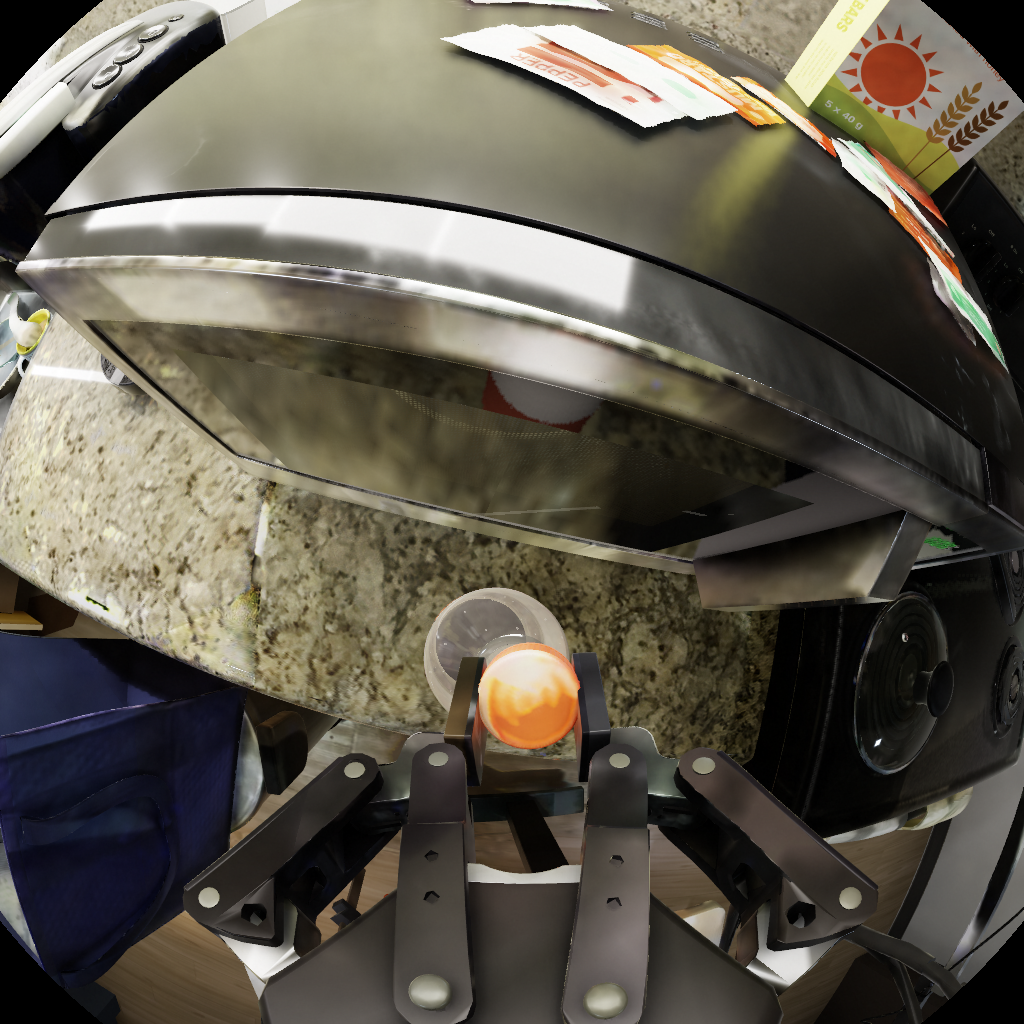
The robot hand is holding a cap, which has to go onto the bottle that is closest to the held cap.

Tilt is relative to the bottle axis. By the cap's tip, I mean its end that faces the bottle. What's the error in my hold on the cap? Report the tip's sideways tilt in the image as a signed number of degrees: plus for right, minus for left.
11°

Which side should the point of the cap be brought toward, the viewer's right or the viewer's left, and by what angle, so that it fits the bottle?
The viewer's left, 11°

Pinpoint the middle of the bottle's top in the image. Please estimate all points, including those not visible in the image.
[515, 678]

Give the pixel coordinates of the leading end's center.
[530, 689]

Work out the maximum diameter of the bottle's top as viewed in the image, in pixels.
90 px

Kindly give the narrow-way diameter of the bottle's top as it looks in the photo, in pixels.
86 px

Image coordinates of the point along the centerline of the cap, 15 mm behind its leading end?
[529, 700]

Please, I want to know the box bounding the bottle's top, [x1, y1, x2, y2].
[470, 633, 559, 720]

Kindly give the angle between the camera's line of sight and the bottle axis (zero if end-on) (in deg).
13°

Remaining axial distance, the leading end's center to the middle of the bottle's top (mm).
Can't tell exactly when looking along the axis: probably 14 to 32 mm. A side view would help.

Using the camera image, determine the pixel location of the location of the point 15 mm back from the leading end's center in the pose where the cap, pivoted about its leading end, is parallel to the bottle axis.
[540, 699]

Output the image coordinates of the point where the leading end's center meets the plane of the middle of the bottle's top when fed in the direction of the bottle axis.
[515, 676]

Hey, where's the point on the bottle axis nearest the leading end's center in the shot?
[529, 692]
